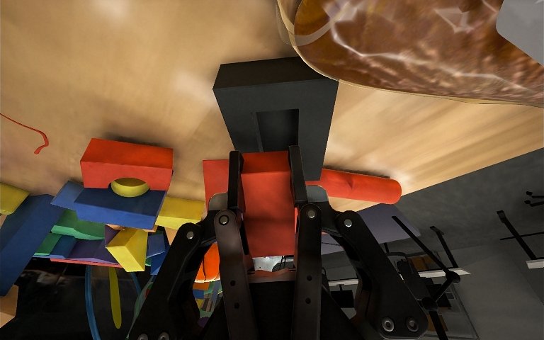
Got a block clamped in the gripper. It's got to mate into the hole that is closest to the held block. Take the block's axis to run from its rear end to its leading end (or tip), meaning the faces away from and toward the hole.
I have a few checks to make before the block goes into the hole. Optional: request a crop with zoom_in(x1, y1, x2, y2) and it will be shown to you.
zoom_in(160, 50, 400, 290)
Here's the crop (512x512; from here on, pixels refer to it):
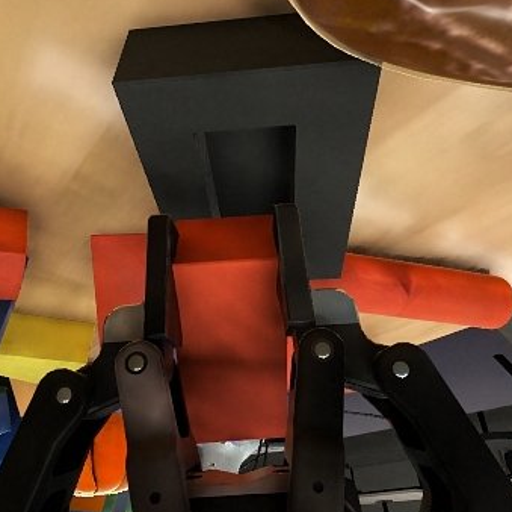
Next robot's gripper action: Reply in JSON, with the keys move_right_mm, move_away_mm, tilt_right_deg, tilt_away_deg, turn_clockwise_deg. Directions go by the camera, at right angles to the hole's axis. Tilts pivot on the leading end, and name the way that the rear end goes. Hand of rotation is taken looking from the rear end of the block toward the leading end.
{"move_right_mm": 9.5, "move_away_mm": -18.5, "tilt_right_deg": -3, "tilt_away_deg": 28, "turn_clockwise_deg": -3}
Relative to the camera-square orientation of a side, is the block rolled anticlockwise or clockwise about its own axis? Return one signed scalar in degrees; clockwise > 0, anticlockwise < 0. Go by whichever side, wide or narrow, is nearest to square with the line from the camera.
-1
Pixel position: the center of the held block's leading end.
[229, 301]
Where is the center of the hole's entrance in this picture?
[251, 201]
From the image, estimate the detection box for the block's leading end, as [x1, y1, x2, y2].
[175, 213, 274, 374]
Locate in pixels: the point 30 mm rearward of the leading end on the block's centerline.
[232, 347]
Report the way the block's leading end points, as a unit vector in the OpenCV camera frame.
[-0.05, -0.43, 0.90]
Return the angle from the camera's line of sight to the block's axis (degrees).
32°
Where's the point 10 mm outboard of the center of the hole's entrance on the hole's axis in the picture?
[252, 219]
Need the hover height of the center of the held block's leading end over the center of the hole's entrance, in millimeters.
39.1 mm
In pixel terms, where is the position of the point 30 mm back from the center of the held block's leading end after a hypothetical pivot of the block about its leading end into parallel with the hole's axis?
[228, 372]
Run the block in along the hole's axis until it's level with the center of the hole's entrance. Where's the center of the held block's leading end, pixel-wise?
[230, 229]
